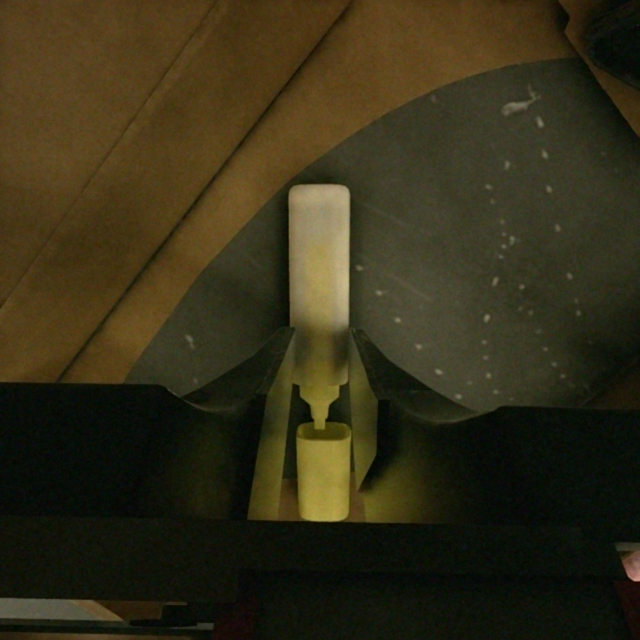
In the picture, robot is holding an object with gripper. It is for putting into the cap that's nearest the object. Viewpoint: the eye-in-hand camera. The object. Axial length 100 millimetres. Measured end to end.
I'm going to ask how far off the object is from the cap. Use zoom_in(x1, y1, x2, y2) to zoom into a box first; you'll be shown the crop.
zoom_in(260, 350, 370, 460)
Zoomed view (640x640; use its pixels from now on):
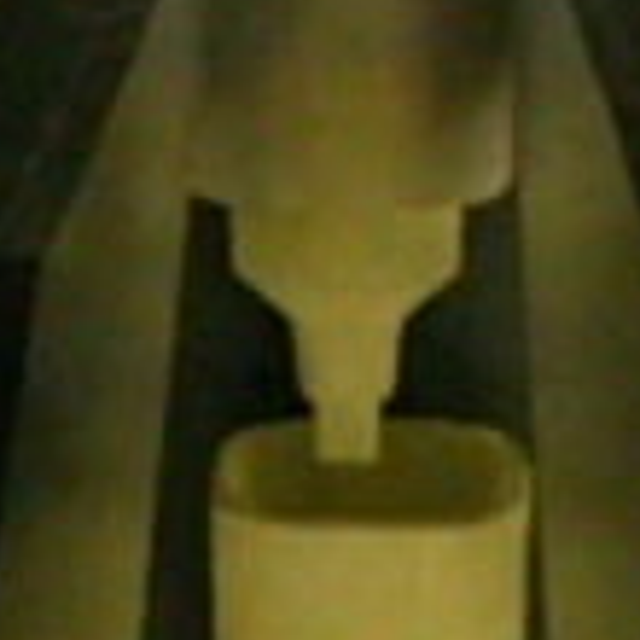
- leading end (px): (346, 457)
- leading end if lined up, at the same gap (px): (369, 445)

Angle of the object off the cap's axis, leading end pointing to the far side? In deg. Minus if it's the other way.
-2
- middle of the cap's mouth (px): (369, 471)
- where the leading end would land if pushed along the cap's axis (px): (346, 483)
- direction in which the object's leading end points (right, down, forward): [0.00, 0.98, 0.22]

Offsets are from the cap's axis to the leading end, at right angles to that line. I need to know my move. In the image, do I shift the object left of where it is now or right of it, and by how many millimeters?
Right of it, 1.7 mm
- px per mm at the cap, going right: 13.2
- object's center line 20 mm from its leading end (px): (346, 206)

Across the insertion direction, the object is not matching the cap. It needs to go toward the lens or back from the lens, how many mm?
Back from the lens, 1.7 mm.
